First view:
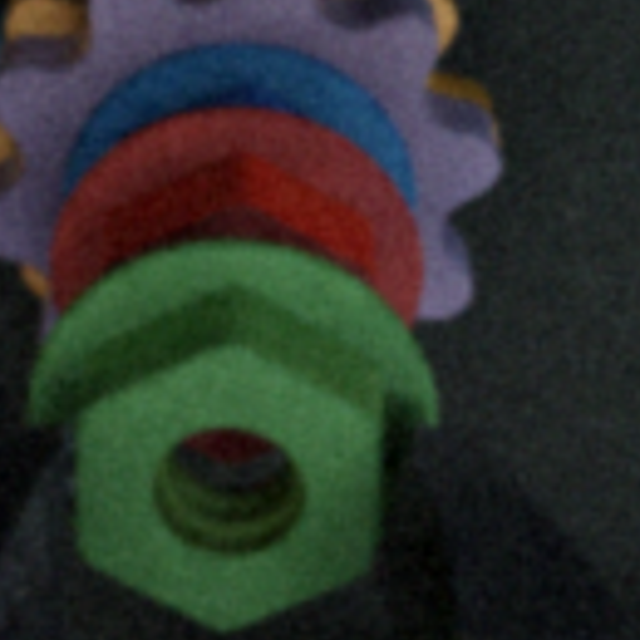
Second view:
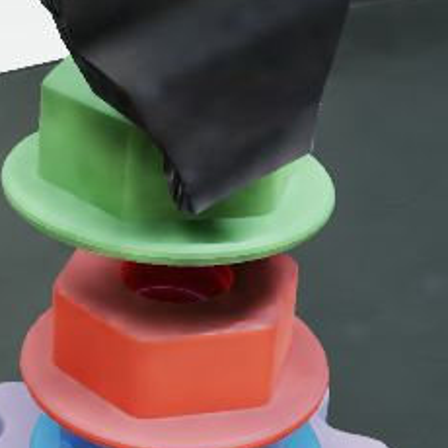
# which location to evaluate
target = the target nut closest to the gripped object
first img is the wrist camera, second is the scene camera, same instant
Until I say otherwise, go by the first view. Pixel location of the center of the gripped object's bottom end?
(232, 415)
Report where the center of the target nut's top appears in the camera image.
(236, 340)
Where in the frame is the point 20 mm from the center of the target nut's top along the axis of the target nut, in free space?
(237, 463)
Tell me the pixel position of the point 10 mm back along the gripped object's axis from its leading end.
(228, 475)
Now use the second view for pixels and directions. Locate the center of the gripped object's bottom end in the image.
(164, 192)
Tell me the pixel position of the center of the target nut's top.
(176, 271)
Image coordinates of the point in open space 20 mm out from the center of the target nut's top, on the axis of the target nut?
(187, 103)
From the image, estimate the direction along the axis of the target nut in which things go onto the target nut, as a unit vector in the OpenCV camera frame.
[0.03, 0.86, 0.52]
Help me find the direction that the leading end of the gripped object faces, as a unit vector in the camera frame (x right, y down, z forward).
[0.00, 0.87, 0.49]
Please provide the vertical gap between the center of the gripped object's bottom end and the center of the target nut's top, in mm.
9.8
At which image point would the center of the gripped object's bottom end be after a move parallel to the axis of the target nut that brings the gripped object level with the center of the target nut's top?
(160, 270)
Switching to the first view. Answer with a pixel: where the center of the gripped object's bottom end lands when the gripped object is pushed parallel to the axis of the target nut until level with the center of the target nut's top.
(232, 358)
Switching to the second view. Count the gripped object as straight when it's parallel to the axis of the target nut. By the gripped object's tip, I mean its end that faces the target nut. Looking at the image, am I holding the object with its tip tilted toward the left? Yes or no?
Yes
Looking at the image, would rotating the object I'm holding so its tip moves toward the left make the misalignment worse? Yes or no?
Yes
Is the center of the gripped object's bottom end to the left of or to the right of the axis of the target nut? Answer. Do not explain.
left
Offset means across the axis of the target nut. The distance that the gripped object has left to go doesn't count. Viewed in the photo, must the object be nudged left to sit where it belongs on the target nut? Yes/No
No
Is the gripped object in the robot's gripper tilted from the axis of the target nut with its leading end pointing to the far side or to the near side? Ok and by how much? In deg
2 deg to the near side
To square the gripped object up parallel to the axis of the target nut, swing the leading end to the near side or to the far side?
far side
